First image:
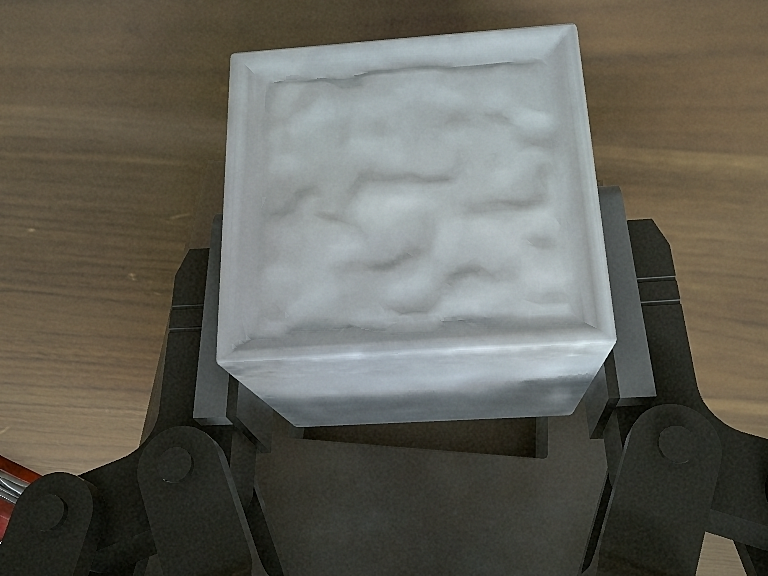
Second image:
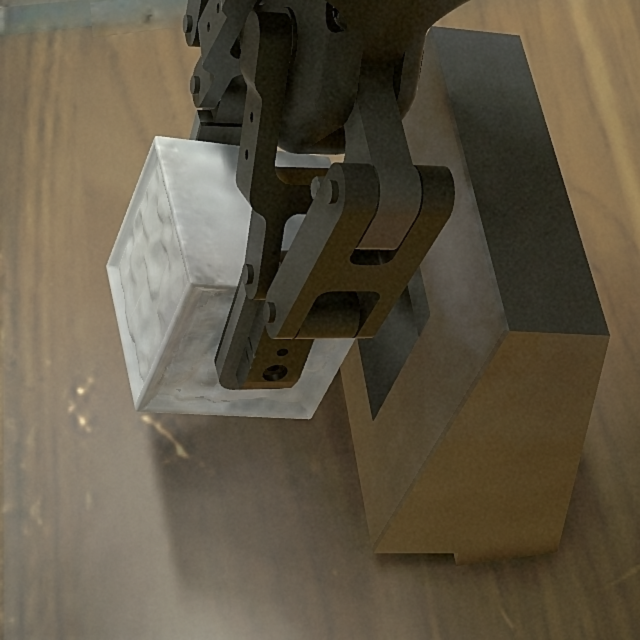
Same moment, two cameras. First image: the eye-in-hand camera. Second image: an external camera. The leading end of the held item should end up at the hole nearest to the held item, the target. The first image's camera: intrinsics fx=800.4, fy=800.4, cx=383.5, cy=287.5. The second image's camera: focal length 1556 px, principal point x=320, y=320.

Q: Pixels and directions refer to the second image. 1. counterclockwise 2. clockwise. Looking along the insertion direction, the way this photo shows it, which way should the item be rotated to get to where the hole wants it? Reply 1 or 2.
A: 2

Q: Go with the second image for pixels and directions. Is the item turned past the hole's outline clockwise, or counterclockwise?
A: counterclockwise

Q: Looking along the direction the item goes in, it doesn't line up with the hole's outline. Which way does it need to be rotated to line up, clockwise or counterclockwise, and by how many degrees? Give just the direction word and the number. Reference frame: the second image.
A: clockwise 6

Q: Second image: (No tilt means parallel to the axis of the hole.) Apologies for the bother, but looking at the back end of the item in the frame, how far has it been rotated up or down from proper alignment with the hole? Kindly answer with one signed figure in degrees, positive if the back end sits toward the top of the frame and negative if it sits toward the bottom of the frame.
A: +2°

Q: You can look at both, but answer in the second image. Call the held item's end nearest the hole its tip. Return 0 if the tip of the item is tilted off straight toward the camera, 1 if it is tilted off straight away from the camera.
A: 1
